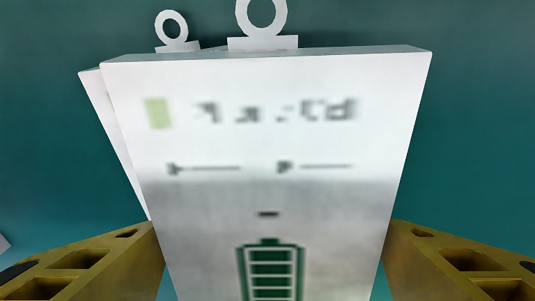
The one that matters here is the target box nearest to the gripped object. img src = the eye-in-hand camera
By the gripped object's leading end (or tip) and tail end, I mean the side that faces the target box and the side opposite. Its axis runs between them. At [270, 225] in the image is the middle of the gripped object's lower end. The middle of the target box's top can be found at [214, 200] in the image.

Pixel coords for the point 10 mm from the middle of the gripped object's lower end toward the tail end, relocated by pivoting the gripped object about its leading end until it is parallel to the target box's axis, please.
[268, 246]
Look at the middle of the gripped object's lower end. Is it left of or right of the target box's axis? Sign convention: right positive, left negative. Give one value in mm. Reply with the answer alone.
+26.4
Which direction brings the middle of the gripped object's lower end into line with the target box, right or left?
Left
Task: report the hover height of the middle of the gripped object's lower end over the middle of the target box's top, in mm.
19.6 mm
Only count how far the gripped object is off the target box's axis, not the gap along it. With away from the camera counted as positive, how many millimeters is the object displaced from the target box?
-11.6 mm
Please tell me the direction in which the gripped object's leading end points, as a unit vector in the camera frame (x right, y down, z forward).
[0.02, -0.48, 0.88]
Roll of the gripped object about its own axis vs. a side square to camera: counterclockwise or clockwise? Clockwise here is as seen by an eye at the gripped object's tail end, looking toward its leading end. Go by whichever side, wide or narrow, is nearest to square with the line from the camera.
Counterclockwise
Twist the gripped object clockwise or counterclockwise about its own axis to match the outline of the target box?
Counterclockwise
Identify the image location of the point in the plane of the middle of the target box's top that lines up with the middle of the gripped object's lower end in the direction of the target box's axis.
[273, 195]
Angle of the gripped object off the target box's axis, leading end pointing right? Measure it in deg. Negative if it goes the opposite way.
-3
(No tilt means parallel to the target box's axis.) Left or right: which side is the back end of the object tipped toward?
Right
